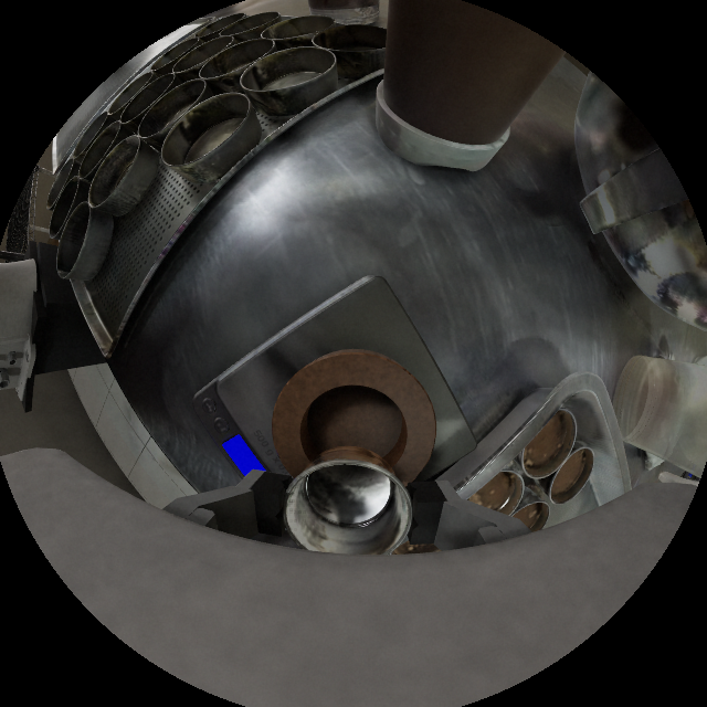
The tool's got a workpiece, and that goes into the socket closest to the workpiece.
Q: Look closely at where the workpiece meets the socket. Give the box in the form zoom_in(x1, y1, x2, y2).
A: zoom_in(190, 320, 470, 600)
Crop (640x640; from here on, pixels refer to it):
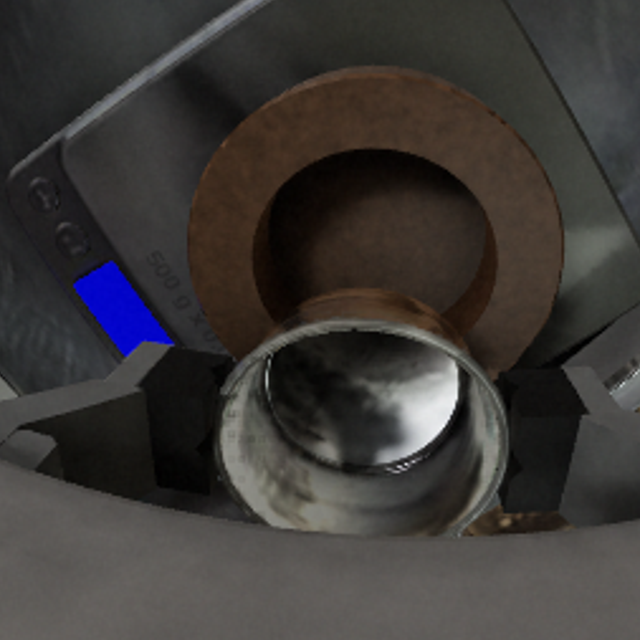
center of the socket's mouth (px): (373, 268)
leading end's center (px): (363, 387)
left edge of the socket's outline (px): (251, 256)
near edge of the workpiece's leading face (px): (372, 285)
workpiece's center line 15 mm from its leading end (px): (361, 427)
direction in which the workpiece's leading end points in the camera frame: [0.01, 0.09, 1.00]
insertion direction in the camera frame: [0.03, -0.09, 1.00]
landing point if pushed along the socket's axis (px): (365, 369)
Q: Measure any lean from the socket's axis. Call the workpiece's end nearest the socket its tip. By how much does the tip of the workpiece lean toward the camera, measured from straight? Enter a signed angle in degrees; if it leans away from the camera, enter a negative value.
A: -10°
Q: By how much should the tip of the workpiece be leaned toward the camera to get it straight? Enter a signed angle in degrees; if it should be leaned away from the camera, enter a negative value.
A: 10°
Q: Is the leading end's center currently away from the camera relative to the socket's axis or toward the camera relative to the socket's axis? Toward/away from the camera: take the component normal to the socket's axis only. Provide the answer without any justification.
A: away
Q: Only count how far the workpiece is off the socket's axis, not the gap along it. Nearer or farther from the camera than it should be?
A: farther
